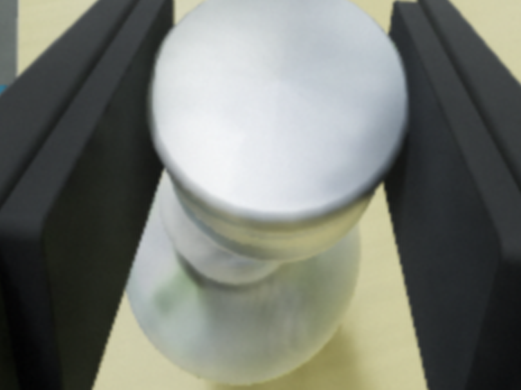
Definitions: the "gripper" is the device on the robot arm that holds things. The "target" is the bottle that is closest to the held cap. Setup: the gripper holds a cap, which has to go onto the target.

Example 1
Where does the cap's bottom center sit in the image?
(274, 152)
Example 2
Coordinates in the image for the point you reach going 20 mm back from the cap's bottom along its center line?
(279, 90)
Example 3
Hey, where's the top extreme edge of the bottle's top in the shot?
(237, 119)
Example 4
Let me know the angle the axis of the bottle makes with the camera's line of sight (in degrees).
13°
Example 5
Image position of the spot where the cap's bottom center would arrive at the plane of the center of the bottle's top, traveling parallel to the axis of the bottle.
(271, 194)
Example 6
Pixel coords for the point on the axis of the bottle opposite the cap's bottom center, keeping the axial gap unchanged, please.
(225, 147)
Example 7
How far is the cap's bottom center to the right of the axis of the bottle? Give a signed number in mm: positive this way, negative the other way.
+7.0
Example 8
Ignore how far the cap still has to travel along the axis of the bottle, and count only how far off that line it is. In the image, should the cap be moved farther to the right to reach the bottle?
No
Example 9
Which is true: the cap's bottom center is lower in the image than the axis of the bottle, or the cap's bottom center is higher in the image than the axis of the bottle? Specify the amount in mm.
lower, 0.6 mm
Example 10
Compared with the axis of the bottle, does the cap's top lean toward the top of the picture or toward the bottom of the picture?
up
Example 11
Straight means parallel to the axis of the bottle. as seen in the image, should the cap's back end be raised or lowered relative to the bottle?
it should be lowered.
